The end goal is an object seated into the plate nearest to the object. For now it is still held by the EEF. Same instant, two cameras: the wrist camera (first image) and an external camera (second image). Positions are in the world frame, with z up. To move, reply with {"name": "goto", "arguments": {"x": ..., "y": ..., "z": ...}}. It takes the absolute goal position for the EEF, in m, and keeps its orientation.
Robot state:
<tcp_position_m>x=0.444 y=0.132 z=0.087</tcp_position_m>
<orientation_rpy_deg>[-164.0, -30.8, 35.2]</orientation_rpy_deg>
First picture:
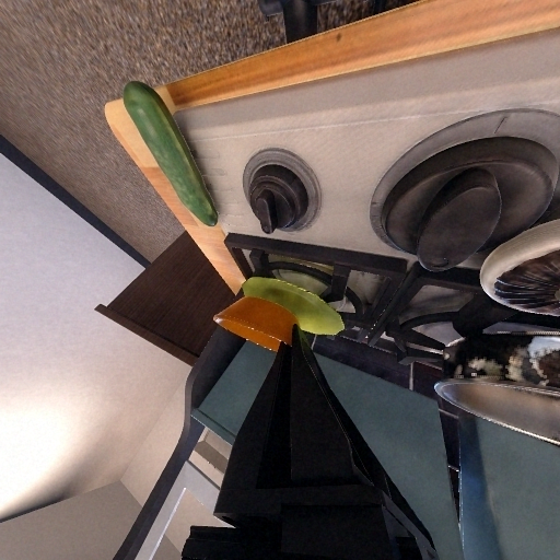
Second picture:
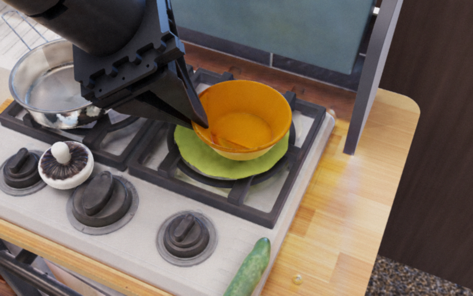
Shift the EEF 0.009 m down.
{"name": "goto", "arguments": {"x": 0.444, "y": 0.132, "z": 0.078}}
